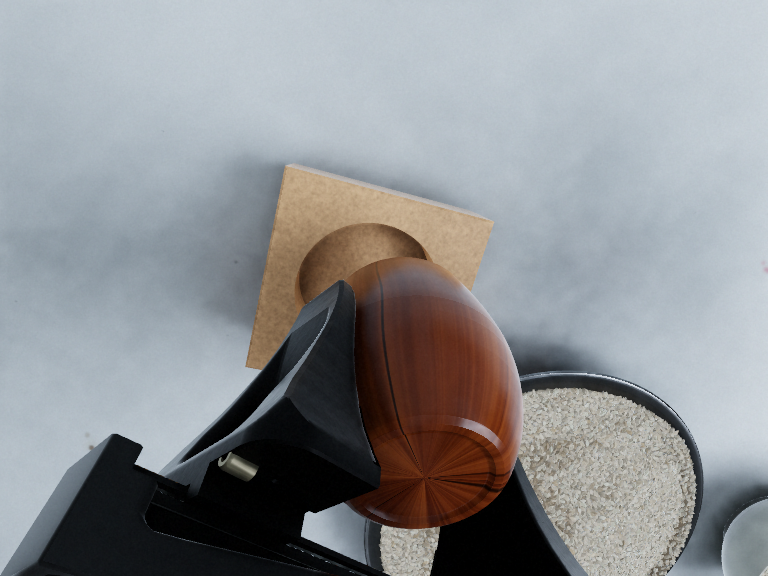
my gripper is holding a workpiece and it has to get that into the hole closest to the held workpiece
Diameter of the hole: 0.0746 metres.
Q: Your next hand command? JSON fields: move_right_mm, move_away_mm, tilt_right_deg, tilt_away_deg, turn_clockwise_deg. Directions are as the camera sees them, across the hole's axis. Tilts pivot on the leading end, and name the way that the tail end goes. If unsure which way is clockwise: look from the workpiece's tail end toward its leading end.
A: {"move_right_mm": -11.3, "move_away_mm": -4.2, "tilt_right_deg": 5, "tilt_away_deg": -12, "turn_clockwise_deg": 0}
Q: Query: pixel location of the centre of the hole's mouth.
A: [368, 295]
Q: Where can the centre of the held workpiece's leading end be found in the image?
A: [399, 320]
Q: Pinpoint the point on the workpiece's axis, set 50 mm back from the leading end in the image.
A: [412, 400]
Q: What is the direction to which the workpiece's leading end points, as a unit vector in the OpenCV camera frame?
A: [-0.06, -0.50, 0.87]
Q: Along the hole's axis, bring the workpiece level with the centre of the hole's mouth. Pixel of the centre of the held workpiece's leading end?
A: [391, 296]
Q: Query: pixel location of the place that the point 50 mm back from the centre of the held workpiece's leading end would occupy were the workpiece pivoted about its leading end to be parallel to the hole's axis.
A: [419, 374]
